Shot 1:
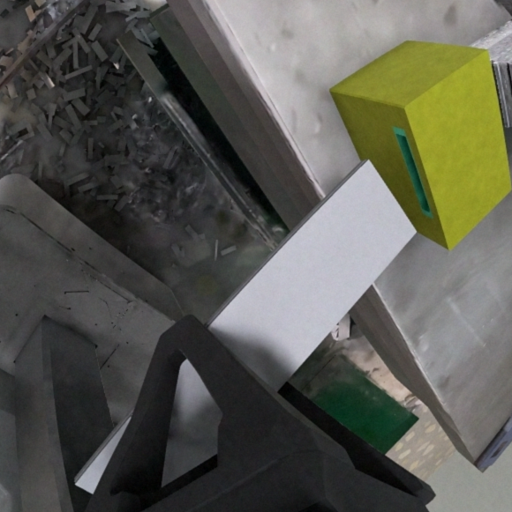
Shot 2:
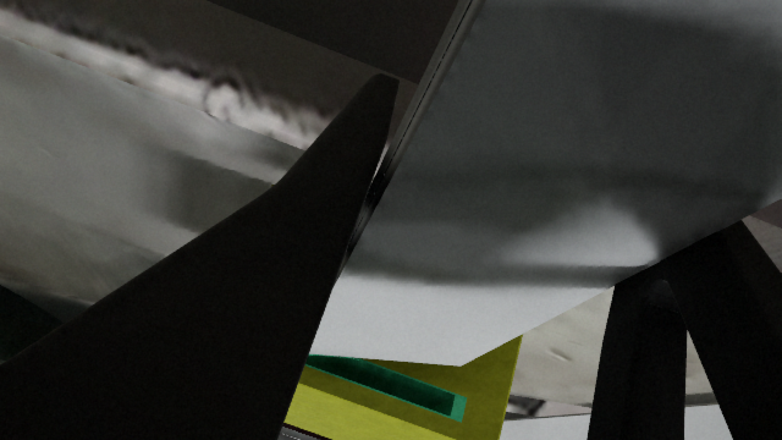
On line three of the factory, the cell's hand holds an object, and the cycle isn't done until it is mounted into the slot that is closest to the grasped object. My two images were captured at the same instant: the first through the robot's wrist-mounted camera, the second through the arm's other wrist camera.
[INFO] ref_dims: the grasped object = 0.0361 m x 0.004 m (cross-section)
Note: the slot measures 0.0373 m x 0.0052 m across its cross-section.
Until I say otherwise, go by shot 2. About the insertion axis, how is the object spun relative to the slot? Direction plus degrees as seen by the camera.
CCW 14.8°

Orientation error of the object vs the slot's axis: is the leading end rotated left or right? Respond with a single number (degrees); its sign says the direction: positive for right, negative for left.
+4.2

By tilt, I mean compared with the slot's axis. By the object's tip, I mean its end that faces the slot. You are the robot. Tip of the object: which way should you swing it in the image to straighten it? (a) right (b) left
b

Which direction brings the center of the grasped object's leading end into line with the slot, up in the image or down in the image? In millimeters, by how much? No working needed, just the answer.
Down, 3.7 mm

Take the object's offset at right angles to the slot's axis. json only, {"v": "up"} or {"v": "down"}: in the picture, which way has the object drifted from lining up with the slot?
{"v": "up"}

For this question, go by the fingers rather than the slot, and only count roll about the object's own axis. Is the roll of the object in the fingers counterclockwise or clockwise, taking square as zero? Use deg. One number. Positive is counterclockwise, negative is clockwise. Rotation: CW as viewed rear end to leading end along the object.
+12.9

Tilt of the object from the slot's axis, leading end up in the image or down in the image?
Up

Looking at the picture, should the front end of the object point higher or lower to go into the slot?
lower

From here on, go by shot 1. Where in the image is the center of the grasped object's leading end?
[390, 197]

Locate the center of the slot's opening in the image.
[414, 175]

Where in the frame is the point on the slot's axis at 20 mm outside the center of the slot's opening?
[376, 208]

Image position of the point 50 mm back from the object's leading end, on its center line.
[299, 296]

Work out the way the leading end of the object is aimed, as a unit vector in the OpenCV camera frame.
[0.64, -0.72, 0.26]

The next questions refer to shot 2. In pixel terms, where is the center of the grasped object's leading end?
[381, 350]

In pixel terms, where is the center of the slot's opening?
[378, 378]

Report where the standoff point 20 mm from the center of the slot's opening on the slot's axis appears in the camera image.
[402, 358]

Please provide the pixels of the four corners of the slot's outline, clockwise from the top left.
[306, 340], [455, 395], [450, 416], [298, 361]

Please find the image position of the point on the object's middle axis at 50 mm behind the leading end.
[435, 302]

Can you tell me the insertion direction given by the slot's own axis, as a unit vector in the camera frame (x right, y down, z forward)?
[-0.26, 0.38, 0.89]

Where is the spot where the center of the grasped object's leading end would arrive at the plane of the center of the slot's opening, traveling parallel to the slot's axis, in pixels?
[369, 362]

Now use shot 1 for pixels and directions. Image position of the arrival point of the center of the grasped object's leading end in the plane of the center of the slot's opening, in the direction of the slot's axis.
[411, 179]
